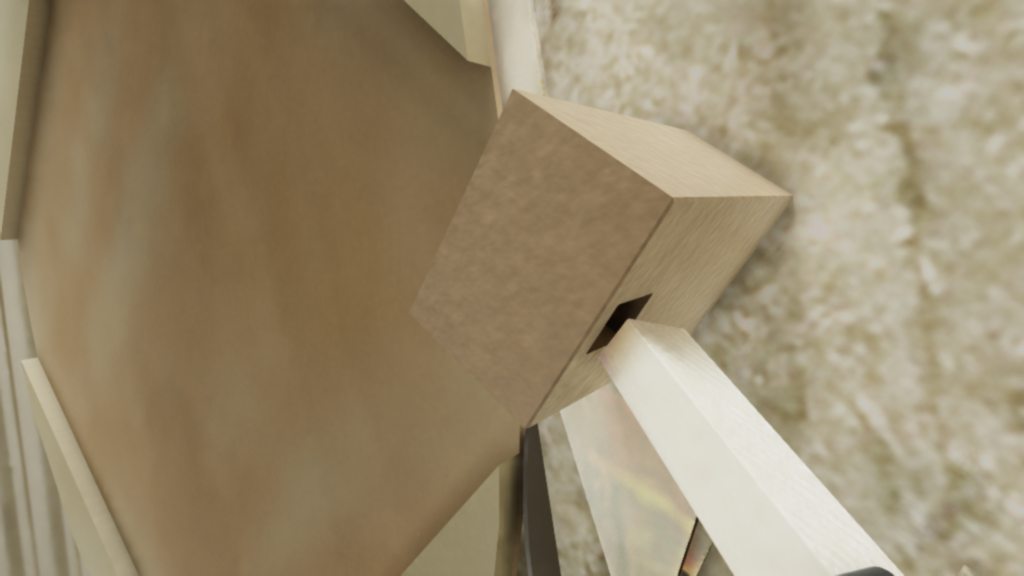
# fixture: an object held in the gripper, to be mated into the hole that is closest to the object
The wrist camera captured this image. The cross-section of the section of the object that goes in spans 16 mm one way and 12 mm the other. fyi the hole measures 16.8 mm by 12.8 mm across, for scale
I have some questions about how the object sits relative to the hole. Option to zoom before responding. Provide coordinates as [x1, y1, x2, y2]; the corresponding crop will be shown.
[500, 166, 910, 576]
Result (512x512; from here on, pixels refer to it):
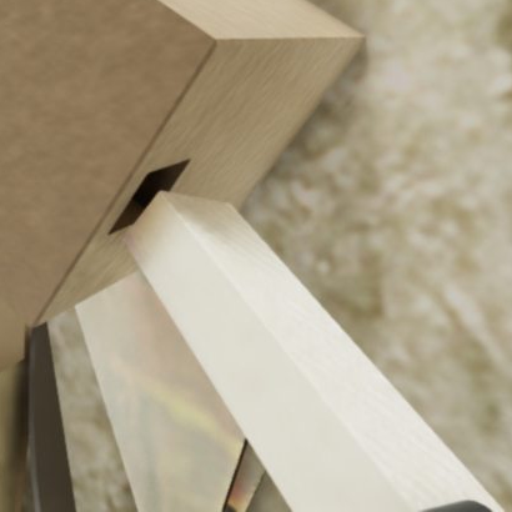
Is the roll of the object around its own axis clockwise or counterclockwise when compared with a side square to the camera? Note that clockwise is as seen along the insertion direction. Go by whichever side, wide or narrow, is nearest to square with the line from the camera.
counterclockwise
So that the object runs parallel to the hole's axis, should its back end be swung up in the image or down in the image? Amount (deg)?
12° up
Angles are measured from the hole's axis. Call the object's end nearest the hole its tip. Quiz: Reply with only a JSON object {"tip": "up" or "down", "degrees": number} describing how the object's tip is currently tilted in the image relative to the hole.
{"tip": "up", "degrees": 12}
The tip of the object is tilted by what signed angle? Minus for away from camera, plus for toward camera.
-25°
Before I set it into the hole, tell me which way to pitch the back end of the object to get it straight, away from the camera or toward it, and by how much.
Away from the camera by 25°
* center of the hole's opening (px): [150, 195]
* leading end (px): [175, 219]
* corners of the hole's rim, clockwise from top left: [147, 173], [191, 158], [153, 215], [106, 235]
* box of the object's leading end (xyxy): [120, 185, 228, 249]
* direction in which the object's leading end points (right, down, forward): [-0.33, -0.60, 0.72]
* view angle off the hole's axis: 76°
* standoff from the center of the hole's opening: 5.5 mm
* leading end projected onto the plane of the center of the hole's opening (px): [149, 197]
